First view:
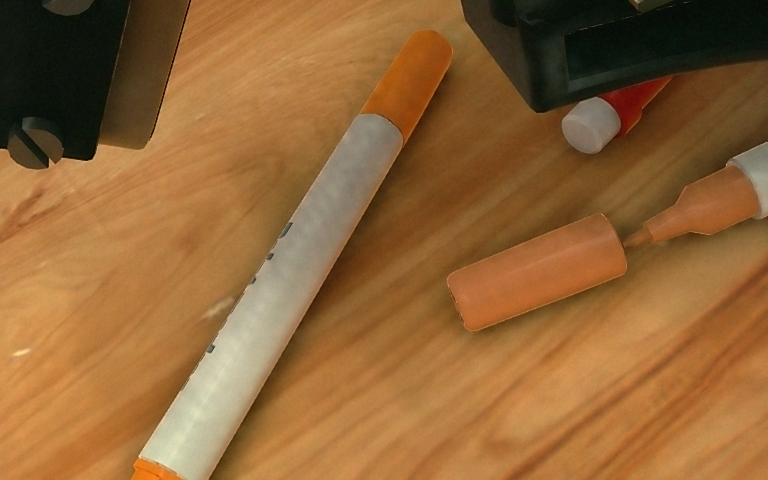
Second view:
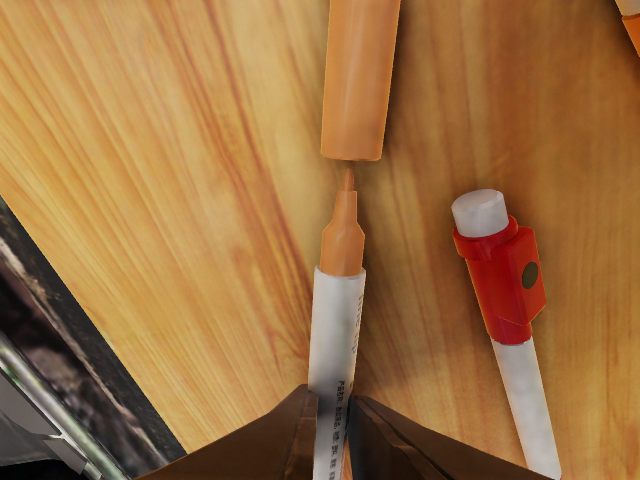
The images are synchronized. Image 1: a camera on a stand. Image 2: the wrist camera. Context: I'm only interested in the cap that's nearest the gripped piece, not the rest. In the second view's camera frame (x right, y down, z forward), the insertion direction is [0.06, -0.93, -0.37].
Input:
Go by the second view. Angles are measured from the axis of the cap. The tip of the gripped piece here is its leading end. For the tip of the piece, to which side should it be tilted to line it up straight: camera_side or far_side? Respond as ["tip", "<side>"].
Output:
["tip", "camera_side"]
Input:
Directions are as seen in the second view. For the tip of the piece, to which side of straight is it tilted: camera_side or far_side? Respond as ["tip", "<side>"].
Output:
["tip", "far_side"]
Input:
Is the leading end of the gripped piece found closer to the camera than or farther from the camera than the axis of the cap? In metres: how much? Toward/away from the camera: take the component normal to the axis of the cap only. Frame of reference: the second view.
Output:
0.0022 m farther
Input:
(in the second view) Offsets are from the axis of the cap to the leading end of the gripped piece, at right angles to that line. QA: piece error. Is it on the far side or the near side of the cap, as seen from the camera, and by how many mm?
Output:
Far side, 2.2 mm
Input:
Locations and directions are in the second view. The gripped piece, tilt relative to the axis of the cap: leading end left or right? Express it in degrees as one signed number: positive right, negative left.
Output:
0
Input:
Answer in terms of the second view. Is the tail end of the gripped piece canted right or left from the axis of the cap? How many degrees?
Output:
0 degrees
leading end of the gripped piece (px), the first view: [623, 245]
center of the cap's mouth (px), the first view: [611, 243]
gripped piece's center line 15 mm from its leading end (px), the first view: [697, 210]
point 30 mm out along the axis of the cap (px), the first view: [761, 184]
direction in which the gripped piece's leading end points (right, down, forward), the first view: [-0.90, 0.43, 0.08]
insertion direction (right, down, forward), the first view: [-0.93, 0.37, 0.00]
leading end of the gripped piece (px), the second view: [349, 168]
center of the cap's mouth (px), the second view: [350, 157]
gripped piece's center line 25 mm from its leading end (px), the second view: [340, 271]
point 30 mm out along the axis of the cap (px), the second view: [338, 280]
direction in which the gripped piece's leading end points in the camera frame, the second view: [0.06, -0.96, -0.27]
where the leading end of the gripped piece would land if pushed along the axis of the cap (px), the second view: [350, 157]
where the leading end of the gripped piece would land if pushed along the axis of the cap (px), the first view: [611, 249]
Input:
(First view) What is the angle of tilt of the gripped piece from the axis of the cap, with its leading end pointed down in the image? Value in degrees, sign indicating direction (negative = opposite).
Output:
3
